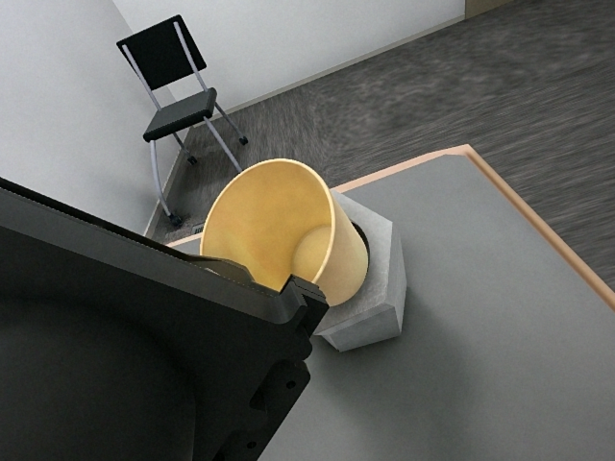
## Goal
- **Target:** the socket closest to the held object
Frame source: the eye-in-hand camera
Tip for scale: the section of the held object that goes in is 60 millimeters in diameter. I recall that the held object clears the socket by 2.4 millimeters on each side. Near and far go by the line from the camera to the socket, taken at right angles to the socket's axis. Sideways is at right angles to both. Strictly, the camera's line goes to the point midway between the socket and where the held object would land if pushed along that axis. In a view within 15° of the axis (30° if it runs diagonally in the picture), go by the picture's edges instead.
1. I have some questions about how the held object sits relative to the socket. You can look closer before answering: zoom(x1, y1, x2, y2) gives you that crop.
zoom(200, 170, 400, 370)
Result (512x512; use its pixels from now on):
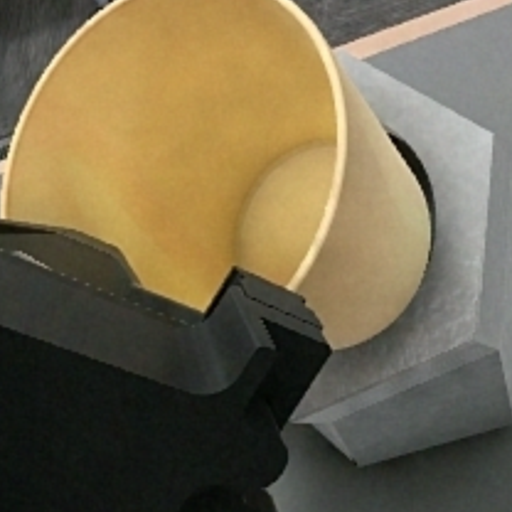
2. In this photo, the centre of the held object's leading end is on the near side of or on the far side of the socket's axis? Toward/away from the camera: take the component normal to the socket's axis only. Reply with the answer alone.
near side
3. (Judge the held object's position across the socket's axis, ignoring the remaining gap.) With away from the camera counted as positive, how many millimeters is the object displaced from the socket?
-5.3 mm
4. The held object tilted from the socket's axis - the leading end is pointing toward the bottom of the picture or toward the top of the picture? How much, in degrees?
up, 1.4°
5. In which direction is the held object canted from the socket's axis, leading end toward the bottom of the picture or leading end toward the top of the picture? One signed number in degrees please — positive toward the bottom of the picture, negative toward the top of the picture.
-1.4
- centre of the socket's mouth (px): [318, 224]
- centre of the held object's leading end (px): [327, 239]
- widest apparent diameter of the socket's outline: 240 px
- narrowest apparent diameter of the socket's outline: 215 px
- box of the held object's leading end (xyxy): [235, 136, 432, 349]
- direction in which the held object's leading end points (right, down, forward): [0.47, 0.28, 0.84]
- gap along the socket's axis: 0.16 cm
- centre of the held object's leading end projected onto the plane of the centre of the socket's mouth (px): [329, 240]
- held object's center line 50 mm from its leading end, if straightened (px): [234, 192]
